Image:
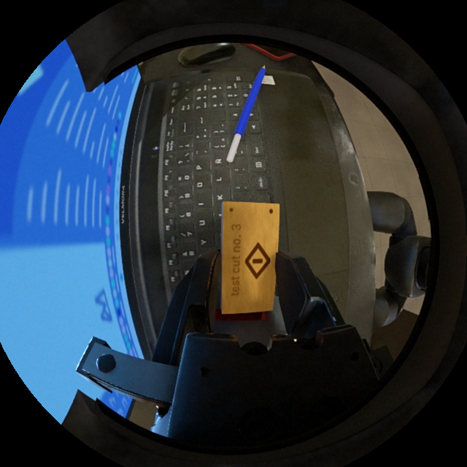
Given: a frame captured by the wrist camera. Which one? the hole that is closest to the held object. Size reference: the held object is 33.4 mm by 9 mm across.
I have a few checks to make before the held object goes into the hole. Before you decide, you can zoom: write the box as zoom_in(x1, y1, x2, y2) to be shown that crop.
zoom_in(150, 150, 350, 350)
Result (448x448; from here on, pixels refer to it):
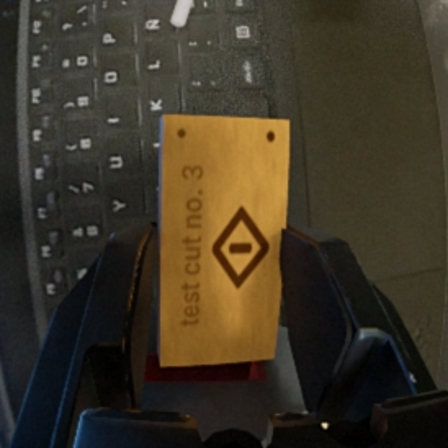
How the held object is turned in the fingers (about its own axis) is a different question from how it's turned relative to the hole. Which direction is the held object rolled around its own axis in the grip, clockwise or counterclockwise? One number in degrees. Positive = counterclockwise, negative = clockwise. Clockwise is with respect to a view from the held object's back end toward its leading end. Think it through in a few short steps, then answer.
Across its leading end, its midline runs from (158, 360) to (269, 351)
Square in the fingers, that would run from (158, 355) to (271, 355)
So it's rolled about 9° counterclockwise
=> 9
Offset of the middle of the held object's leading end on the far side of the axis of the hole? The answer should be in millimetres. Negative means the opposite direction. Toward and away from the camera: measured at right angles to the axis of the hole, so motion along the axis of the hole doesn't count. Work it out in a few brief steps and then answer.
Leading end at (215, 356), hole at (197, 367)
Gap along the axis ≈ 5.9 mm
Pushed straight in, it lands at (214, 370)
Its miss has a component of 1.3 px to the near side
Scale that way ≈ 2.31 px/mm
Offset = 1.3 / 2.31 = 0.6 mm
=> -0.6
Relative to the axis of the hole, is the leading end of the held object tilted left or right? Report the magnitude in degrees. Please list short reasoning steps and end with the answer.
Leading end at (215, 356)
50 mm back along its center line: (223, 187)
If it were straight, that would be at (227, 199)
The difference has a component of 3.9 px left
At about 4.03 px/mm, that's 3.9 / 4.03 = 1.0 mm
Its back end leans asin(1.0 / 50) = 1° that way, so its leading end points right
=> right, 1 degree
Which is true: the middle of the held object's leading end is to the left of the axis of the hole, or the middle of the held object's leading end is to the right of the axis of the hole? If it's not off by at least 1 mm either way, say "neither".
right
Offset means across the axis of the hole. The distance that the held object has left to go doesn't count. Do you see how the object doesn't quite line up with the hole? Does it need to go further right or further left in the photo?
It needs to go further left.
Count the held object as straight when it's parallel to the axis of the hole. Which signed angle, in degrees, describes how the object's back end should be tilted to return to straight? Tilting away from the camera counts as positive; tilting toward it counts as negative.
-15°
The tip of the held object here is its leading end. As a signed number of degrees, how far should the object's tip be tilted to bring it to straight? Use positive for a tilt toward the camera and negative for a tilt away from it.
-15°
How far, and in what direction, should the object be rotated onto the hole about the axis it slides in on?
7 degrees clockwise
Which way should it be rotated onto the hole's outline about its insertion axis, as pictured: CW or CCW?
CW
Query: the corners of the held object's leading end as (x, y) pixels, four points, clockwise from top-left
(157, 352), (264, 344), (274, 358), (160, 367)
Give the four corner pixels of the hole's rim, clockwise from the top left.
(140, 354), (253, 353), (258, 379), (137, 380)
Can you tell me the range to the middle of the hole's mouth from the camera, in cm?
12.5 cm
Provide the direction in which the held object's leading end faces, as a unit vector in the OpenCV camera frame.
[-0.02, 1.00, 0.10]
